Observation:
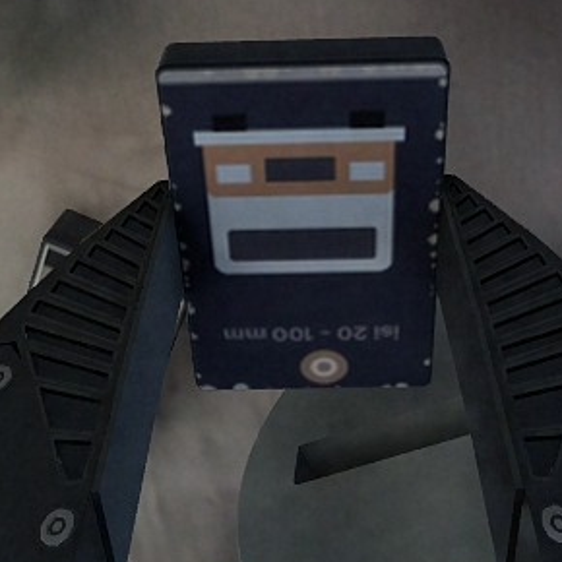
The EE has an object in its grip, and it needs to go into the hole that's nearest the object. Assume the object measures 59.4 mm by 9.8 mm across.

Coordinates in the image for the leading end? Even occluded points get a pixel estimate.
[313, 373]
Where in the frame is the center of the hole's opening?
[397, 434]
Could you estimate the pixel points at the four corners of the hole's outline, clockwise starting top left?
[298, 445], [504, 382], [511, 422], [292, 486]
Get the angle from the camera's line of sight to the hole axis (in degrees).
48 degrees
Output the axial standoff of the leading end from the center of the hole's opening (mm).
25.9 mm
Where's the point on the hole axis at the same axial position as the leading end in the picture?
[350, 357]
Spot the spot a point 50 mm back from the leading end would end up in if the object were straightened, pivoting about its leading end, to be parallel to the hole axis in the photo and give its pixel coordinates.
[216, 216]
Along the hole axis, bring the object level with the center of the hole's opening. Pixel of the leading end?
[360, 449]
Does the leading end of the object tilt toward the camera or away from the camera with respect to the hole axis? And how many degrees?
Away, 22 degrees
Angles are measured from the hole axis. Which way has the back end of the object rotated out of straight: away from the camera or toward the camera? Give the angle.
Toward the camera, 22°
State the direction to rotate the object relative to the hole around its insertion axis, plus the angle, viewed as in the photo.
clockwise, 6°
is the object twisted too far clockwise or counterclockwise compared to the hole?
counterclockwise
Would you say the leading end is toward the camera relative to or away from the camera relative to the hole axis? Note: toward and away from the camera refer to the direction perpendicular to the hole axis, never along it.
Away
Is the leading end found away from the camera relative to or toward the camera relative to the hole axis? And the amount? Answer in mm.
Away, 4.4 mm
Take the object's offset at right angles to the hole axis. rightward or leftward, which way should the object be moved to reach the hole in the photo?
rightward
